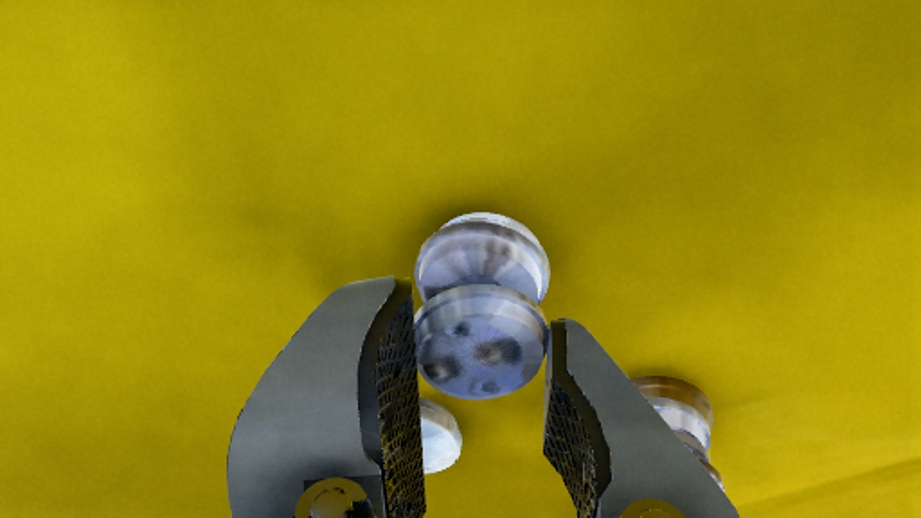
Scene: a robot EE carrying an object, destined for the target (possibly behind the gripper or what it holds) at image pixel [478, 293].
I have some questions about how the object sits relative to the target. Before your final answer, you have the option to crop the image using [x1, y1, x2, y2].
[370, 200, 600, 430]
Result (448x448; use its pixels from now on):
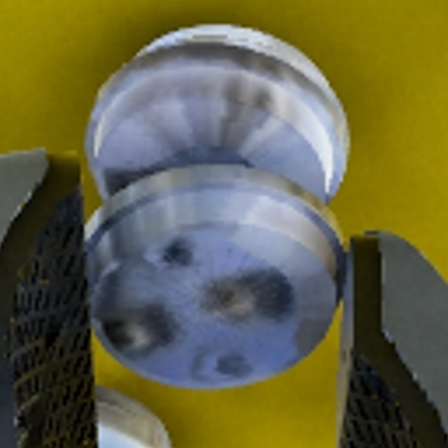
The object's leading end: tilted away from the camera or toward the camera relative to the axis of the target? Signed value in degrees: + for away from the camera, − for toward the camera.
2
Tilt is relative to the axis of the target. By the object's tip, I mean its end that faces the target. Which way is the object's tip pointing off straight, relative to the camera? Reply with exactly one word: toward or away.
away
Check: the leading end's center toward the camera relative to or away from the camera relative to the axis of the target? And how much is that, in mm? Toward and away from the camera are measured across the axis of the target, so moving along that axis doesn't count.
away, 2.6 mm
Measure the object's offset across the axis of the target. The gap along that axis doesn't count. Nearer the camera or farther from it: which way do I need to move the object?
Nearer the camera.
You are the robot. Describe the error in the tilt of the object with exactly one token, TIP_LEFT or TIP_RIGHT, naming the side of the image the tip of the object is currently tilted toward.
TIP_LEFT
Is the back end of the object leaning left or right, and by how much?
Right, 9°
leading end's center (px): (209, 259)
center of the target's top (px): (209, 182)
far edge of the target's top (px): (198, 261)
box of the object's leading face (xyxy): [74, 159, 343, 348]
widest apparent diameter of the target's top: 236 px
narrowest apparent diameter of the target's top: 166 px
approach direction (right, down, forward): [0.12, -0.67, 0.73]
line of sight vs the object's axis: 46 degrees
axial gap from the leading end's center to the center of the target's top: 7.7 mm
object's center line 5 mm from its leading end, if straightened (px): (204, 298)
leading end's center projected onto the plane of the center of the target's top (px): (218, 202)
